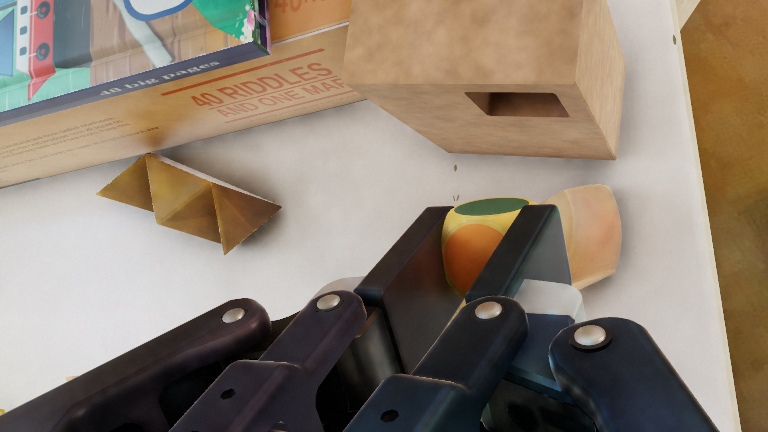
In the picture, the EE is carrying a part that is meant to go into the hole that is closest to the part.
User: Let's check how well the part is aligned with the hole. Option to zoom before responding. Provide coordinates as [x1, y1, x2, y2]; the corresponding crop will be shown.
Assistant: [340, 0, 630, 290]
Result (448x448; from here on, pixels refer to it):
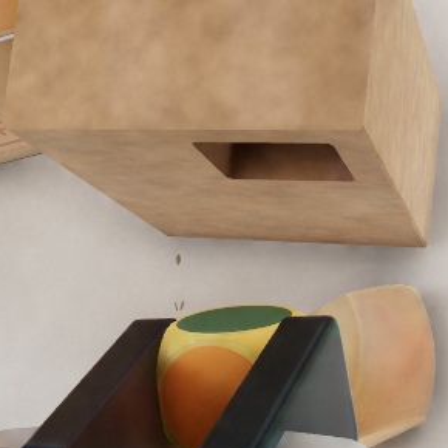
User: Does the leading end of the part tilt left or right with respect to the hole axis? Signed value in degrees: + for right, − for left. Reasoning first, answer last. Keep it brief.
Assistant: Leading end at (233, 318)
10 mm back along its center line: (240, 385)
If it were straight, that would be at (225, 388)
The difference has a component of 14.4 px right
At about 7.06 px/mm, that's 14.4 / 7.06 = 2.0 mm
Its back end leans asin(2.0 / 10) = 12° that way, so its leading end points left
=> -12
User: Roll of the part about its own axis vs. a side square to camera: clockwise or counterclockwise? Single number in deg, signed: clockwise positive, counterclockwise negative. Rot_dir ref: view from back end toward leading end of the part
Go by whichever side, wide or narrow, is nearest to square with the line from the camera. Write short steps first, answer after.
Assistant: Across its leading end, its midline runs from (172, 319) to (298, 317)
Square to the camera, that would run from (166, 325) to (301, 311)
So it's rolled about 22° counterclockwise
=> -22
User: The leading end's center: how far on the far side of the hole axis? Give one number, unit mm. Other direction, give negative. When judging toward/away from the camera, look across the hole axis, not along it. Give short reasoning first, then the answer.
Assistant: Leading end at (233, 318), hole at (275, 162)
Gap along the axis ≈ 24.2 mm
Pushed straight in, it lands at (252, 153)
Its miss has a component of 7.4 px towards the camera
Scale that way ≈ 1.82 px/mm
Offset = 7.4 / 1.82 = 4.1 mm
=> -4.1
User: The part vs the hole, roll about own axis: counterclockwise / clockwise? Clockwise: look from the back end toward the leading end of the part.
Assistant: Counterclockwise
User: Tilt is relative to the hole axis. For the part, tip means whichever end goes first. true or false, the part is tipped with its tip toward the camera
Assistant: true
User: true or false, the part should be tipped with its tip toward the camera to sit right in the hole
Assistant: false
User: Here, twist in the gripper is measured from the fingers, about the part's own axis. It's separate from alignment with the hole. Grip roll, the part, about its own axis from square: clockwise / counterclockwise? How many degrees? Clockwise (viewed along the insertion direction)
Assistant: 1° clockwise
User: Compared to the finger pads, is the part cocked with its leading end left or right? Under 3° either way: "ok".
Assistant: ok
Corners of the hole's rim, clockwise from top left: (189, 142), (331, 143), (356, 181), (228, 179)
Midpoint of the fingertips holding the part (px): (247, 382)
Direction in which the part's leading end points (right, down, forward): [-0.13, -0.97, -0.22]
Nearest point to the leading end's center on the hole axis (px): (257, 324)
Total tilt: 23°
